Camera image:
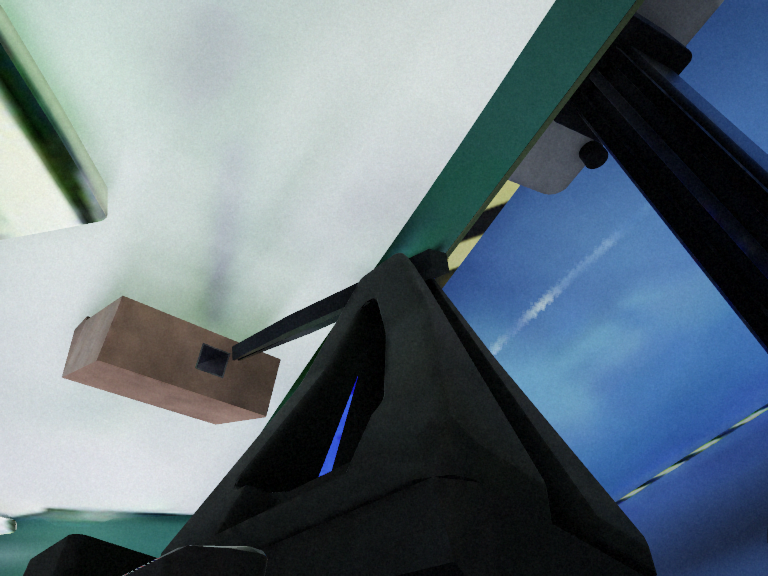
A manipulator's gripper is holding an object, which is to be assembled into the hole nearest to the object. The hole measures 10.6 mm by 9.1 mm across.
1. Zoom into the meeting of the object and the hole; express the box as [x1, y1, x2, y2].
[140, 290, 310, 460]
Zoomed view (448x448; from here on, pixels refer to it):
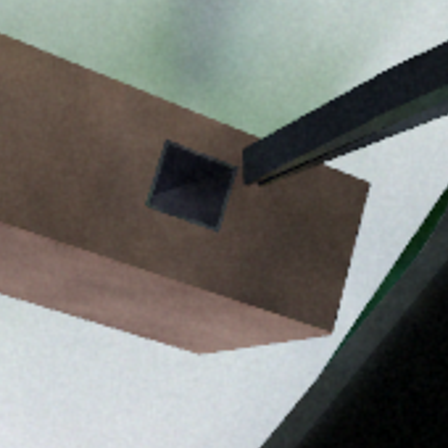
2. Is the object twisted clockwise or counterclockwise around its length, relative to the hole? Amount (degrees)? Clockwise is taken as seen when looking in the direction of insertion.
counterclockwise, 17 deg
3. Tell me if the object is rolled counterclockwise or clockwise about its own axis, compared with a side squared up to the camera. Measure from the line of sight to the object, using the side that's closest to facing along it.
clockwise
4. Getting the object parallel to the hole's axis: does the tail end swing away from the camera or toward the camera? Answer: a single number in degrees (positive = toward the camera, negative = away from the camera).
4
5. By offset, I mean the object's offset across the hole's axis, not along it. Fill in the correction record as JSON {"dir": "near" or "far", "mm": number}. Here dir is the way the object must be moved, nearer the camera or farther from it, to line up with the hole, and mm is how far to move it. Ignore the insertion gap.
{"dir": "far", "mm": 5.2}
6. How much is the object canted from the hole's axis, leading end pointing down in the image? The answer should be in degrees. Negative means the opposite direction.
4
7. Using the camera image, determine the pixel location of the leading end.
[252, 167]
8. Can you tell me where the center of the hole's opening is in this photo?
[192, 186]
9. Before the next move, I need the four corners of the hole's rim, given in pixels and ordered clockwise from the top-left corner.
[168, 143], [233, 169], [216, 227], [149, 203]
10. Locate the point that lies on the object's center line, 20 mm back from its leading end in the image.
[338, 128]
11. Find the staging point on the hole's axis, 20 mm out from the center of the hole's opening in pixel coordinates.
[259, 164]
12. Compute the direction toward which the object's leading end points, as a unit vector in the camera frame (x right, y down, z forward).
[-0.68, 0.31, 0.66]
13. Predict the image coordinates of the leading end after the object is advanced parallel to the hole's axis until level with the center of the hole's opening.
[160, 197]
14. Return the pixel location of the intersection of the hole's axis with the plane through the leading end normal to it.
[286, 155]
